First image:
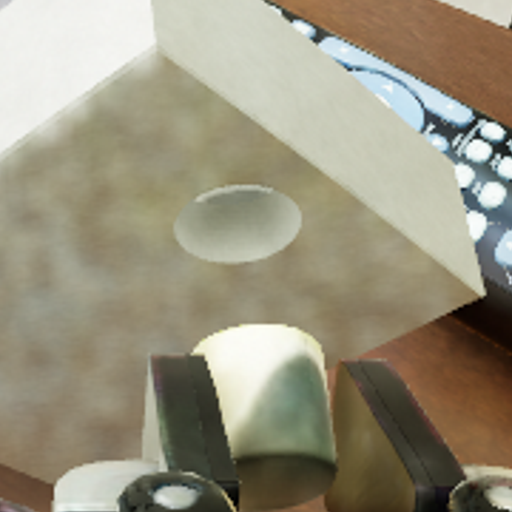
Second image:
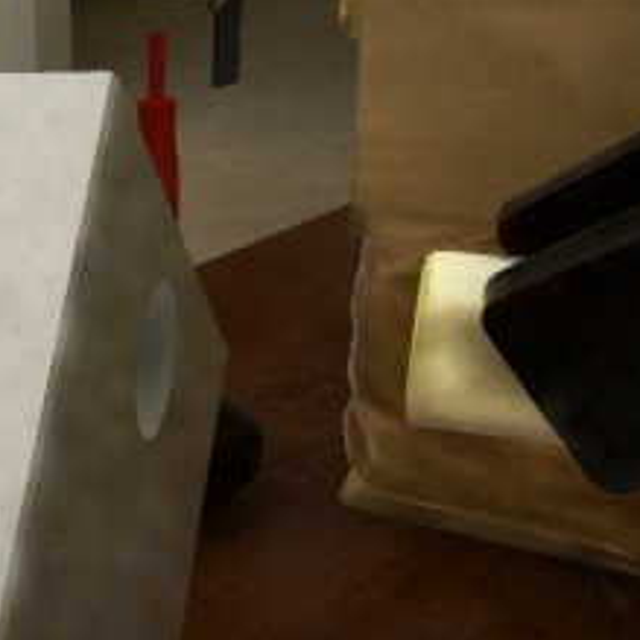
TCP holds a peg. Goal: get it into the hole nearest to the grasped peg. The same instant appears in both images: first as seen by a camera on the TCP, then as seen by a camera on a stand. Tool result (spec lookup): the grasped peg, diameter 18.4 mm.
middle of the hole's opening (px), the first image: (238, 225)
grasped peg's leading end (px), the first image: (254, 355)
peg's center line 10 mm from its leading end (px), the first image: (261, 420)
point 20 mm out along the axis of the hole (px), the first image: (251, 336)
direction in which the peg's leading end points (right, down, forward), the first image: [-0.02, -0.91, 0.42]
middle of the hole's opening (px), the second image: (157, 360)
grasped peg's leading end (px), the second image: (413, 336)
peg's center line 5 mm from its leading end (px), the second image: (467, 342)
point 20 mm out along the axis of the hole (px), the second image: (336, 379)
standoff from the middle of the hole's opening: 27.3 mm
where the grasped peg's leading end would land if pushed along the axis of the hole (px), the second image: (154, 314)
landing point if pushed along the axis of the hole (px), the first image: (234, 198)

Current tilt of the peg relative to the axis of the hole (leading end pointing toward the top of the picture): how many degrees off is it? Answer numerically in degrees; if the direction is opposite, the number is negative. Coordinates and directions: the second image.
1

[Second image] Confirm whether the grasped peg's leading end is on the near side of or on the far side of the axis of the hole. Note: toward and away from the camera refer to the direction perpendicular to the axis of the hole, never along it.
near side

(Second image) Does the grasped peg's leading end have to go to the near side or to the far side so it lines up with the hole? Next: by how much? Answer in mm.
3.9 mm to the far side

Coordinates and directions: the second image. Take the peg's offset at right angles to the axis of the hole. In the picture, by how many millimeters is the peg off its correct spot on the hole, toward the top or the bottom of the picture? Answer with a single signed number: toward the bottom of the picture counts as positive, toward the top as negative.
-5.4 mm

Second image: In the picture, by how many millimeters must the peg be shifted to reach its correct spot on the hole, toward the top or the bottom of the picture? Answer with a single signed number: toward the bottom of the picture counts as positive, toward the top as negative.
+5.4 mm

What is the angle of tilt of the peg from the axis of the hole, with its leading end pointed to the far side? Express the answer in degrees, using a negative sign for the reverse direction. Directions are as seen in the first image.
-1

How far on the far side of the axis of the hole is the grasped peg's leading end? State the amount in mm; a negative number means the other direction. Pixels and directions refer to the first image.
-6.7
